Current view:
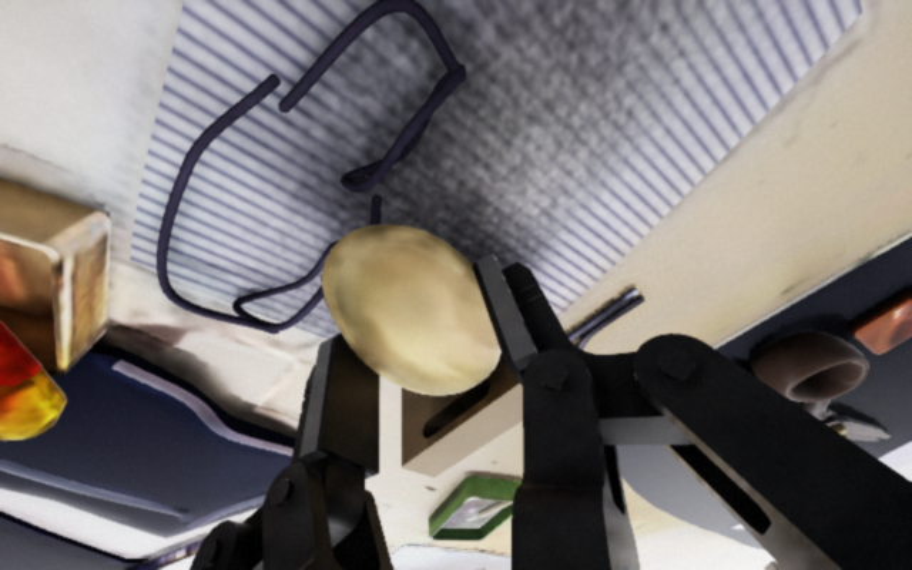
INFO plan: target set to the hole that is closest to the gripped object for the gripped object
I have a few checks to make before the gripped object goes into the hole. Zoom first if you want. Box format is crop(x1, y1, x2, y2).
crop(150, 100, 620, 570)
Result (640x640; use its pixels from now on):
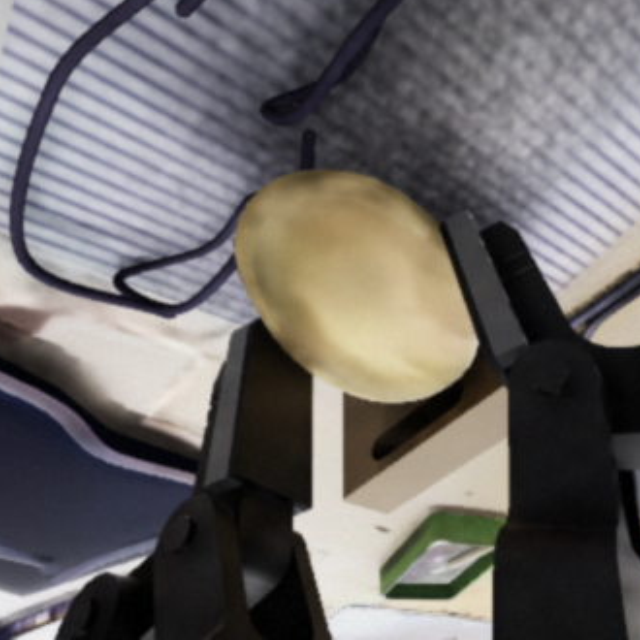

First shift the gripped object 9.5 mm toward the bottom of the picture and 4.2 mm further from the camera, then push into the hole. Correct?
Not yet. Tilt the gripped object's rear end 16 deg toward the bottom of the picture and 20 deg further from the camera, pivoting on its leading end. Then make that move, and slide it straight in.

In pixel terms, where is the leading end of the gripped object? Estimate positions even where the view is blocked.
[430, 391]

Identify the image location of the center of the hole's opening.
[414, 422]

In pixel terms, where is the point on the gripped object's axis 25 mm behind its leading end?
[395, 341]

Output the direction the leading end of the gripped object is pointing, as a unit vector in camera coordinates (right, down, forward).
[0.36, 0.68, 0.63]

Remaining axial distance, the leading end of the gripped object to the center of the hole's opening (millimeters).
2.4 mm

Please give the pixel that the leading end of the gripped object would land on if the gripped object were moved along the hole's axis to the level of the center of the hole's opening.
[436, 394]
